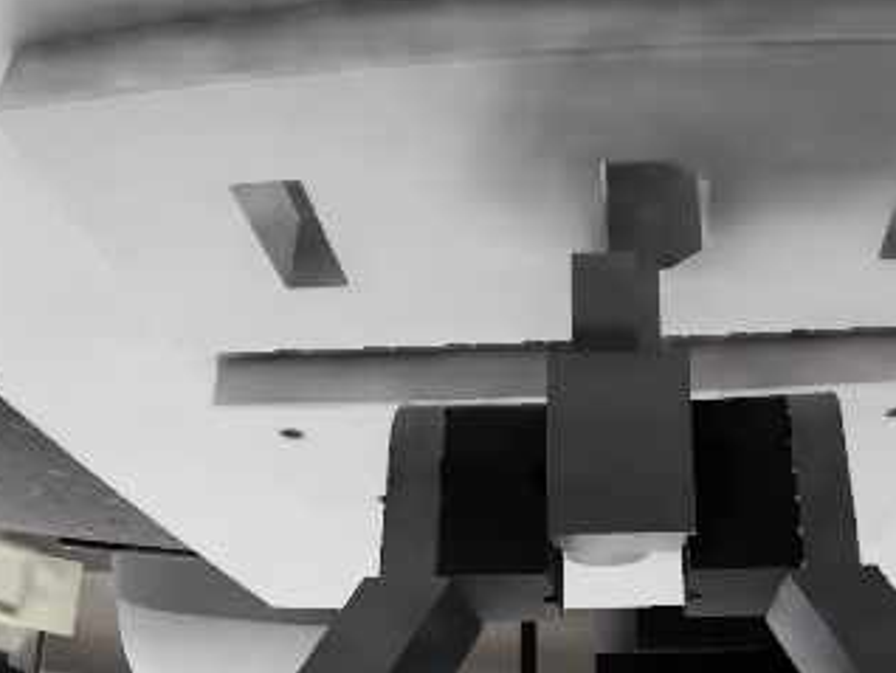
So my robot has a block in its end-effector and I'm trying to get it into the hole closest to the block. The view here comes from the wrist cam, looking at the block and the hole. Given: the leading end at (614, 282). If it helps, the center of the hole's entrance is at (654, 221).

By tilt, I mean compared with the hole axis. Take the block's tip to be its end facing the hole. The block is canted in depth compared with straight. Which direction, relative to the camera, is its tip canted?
Toward the camera
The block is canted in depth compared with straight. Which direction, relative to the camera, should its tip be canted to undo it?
Away from the camera
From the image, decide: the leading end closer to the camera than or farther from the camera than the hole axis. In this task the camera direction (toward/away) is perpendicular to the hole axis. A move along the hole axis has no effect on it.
farther
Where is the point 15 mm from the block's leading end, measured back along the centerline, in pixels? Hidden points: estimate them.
(618, 431)
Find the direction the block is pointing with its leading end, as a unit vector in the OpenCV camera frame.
[-0.02, -0.94, 0.33]
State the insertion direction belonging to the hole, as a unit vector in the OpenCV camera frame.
[-0.03, -0.86, 0.52]
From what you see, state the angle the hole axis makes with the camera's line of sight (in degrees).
54.8
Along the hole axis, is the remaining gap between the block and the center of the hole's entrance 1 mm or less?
no
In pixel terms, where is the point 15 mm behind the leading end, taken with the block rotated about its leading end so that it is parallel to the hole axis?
(619, 421)
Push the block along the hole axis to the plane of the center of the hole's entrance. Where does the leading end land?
(613, 239)
